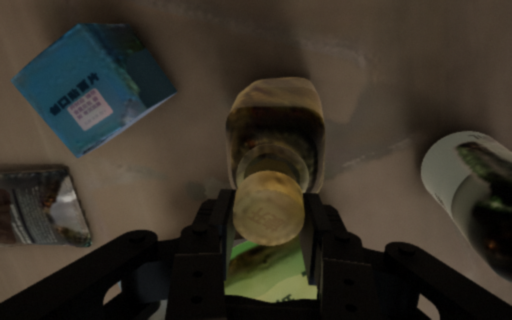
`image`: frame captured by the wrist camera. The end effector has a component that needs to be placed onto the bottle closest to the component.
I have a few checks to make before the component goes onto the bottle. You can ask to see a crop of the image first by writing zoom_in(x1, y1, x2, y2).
zoom_in(210, 150, 310, 250)
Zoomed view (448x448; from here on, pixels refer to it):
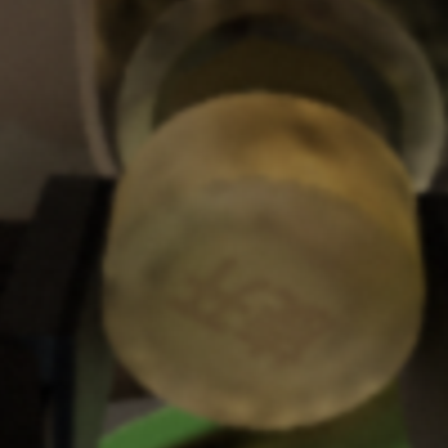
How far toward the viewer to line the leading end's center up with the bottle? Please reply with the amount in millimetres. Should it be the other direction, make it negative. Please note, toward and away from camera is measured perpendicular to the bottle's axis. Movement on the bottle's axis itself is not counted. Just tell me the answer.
+0.3
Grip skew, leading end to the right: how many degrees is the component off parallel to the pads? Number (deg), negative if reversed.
-1
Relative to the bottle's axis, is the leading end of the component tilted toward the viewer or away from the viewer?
Toward
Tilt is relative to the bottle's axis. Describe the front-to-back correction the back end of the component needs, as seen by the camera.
Leaning toward the camera
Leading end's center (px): (264, 218)
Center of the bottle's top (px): (266, 185)
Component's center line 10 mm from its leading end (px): (266, 279)
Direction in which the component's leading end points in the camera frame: [0.01, -0.47, 0.88]
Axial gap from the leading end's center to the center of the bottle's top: 6.6 mm
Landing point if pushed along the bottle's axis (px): (268, 189)
